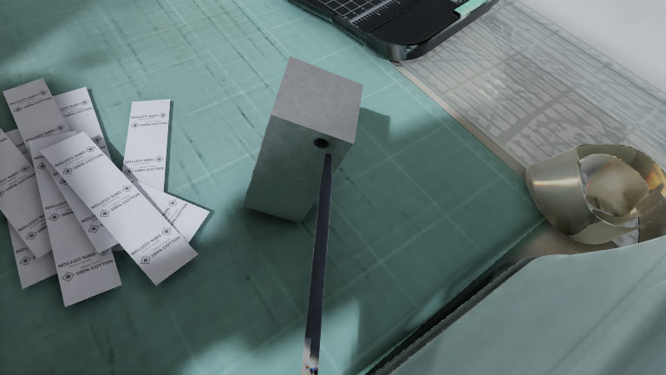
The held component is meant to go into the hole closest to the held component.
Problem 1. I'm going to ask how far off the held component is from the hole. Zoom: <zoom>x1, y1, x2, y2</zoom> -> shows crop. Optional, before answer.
<zoom>280, 120, 380, 220</zoom>
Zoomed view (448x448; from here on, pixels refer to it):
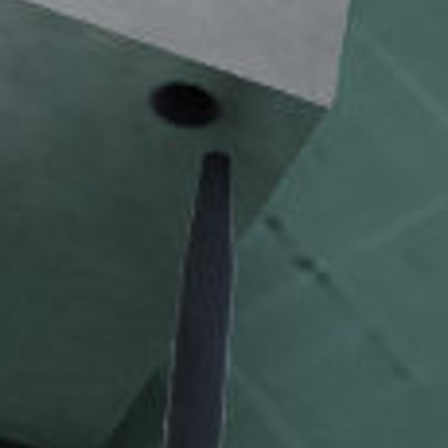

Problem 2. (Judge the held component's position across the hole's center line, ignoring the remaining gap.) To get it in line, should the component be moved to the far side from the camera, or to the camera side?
To the camera side, 3.2 mm.

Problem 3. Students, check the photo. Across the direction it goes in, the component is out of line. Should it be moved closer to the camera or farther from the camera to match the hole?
Closer

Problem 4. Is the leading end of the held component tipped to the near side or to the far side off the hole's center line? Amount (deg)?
0.9 degrees to the near side

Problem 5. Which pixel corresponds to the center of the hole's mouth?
(184, 105)

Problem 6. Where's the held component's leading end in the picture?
(216, 159)

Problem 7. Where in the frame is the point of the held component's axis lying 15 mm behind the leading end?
(204, 305)

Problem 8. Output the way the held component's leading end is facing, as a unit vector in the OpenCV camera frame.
[0.06, -0.85, 0.52]

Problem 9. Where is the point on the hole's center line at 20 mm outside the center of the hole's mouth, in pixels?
(142, 295)

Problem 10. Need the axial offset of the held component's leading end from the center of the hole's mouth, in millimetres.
2.6

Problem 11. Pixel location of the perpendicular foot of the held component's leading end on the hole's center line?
(179, 128)

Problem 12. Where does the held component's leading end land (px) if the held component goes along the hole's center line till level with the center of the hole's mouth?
(221, 136)

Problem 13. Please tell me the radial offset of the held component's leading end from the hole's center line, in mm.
4.9
